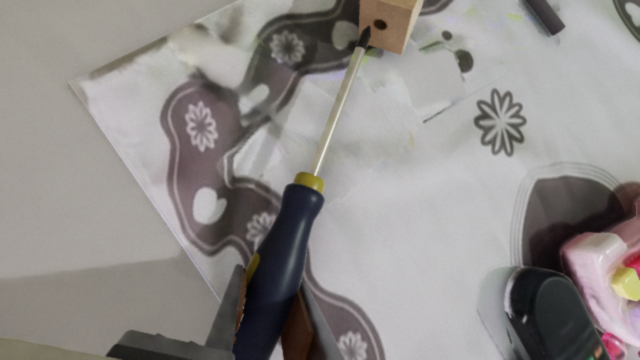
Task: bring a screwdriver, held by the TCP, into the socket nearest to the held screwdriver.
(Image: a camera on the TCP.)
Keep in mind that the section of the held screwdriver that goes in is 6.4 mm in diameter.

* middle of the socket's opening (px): [380, 24]
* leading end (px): [369, 26]
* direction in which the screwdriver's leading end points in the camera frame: [0.35, -0.92, 0.19]
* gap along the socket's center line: 6.4 mm
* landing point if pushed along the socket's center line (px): [372, 17]
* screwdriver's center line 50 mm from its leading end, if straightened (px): [337, 97]
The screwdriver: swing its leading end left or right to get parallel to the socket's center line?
right
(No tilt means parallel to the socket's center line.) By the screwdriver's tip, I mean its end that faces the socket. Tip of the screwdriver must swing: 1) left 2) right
2
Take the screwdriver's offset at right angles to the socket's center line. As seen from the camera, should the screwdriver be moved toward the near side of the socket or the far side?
far
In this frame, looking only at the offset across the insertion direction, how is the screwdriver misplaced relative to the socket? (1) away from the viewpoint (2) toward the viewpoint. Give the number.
2
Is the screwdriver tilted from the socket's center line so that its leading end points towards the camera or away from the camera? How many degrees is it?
away, 1°
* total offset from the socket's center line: 6.4 mm
